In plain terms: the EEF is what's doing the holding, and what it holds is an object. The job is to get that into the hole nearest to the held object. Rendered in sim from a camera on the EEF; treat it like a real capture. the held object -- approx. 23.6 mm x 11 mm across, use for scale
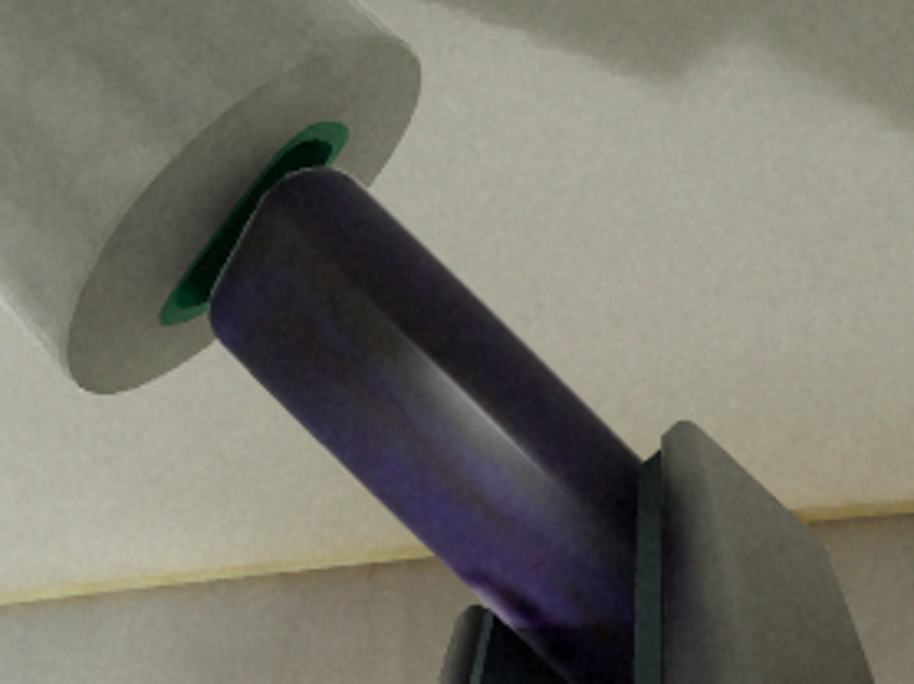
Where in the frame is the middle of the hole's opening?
(251, 225)

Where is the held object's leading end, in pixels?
(253, 233)

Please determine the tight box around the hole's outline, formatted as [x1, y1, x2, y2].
[175, 138, 332, 308]

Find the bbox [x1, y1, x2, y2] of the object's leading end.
[199, 158, 313, 303]

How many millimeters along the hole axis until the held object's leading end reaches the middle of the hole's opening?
2.2 mm

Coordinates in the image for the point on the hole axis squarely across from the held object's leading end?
(264, 238)

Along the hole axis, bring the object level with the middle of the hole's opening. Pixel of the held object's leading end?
(240, 220)

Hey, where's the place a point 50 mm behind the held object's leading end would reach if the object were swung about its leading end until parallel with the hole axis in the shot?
(585, 567)

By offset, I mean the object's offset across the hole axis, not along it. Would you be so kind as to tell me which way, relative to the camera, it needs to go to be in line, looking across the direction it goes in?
Away from the camera

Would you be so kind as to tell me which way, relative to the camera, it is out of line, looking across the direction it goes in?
Toward the camera

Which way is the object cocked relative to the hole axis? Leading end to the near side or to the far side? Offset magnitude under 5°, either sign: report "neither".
neither

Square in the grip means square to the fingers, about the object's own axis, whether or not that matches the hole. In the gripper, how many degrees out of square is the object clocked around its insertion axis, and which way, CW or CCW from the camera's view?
9.7° CCW

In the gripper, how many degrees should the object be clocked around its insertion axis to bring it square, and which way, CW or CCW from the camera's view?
9.7° CW

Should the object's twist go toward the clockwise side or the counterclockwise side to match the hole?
clockwise

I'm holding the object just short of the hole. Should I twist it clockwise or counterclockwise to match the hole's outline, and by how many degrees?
Clockwise, 18.2 degrees.

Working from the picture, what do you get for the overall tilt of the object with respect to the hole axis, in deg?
1.2°
